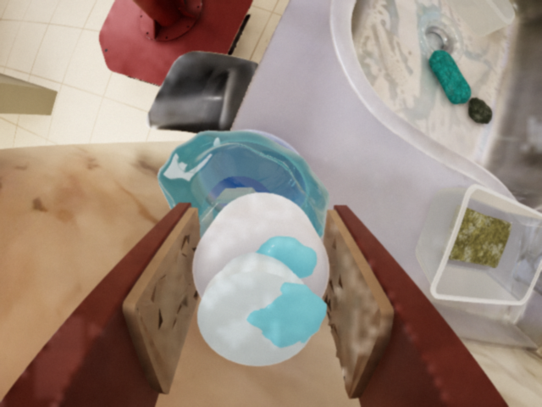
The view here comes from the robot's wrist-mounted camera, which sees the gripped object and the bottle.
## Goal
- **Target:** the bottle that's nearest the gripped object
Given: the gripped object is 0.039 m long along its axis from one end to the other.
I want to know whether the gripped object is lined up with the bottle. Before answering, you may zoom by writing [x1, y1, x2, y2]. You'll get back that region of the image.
[110, 147, 370, 407]
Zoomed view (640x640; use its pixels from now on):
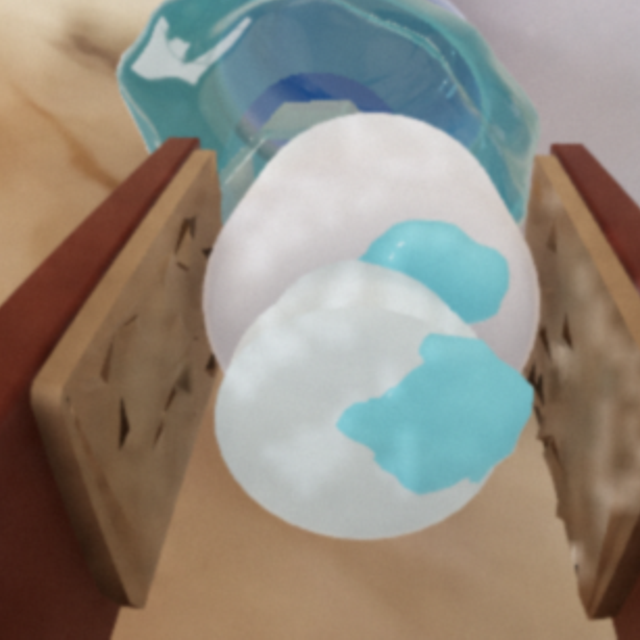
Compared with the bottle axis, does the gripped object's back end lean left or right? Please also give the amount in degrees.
0 degrees
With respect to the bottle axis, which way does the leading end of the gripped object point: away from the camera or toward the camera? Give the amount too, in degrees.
2 degrees away
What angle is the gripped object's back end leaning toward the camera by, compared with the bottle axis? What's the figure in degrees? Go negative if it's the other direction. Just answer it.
2
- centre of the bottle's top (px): (304, 220)
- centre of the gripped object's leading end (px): (374, 244)
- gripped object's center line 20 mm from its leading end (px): (370, 317)
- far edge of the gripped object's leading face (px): (347, 357)
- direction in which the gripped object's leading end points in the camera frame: [-0.02, -0.18, 0.98]
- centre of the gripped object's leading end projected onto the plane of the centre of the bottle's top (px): (375, 224)
